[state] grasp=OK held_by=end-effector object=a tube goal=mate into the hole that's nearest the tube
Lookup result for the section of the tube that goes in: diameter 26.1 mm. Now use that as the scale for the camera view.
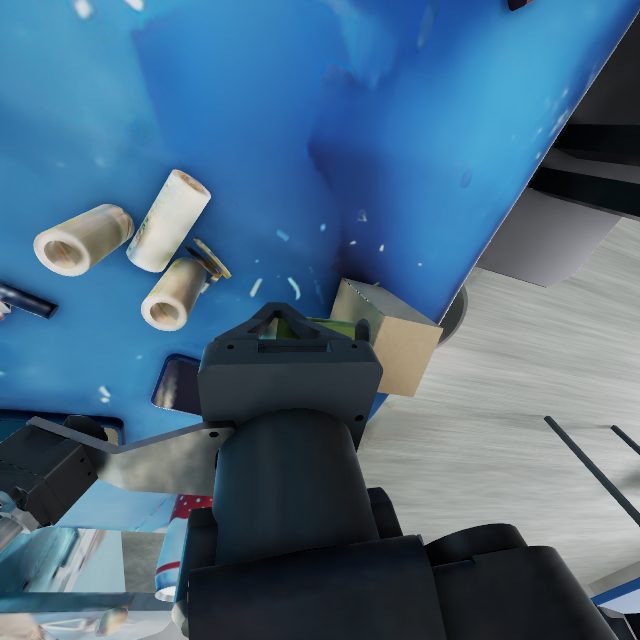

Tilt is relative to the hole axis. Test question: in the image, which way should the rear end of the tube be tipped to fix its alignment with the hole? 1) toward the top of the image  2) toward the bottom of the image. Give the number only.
1
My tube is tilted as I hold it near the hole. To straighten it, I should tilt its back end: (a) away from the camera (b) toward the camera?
b
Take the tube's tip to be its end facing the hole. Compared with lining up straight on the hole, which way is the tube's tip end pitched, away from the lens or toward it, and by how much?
Toward the lens, 13°
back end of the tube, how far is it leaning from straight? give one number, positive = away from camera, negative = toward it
+13°
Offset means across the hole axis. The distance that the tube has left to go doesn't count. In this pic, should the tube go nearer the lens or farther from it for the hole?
Nearer
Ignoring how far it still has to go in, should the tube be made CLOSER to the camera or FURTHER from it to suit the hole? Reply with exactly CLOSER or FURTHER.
CLOSER
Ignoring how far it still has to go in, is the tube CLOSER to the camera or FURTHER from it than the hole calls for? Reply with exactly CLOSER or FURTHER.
FURTHER
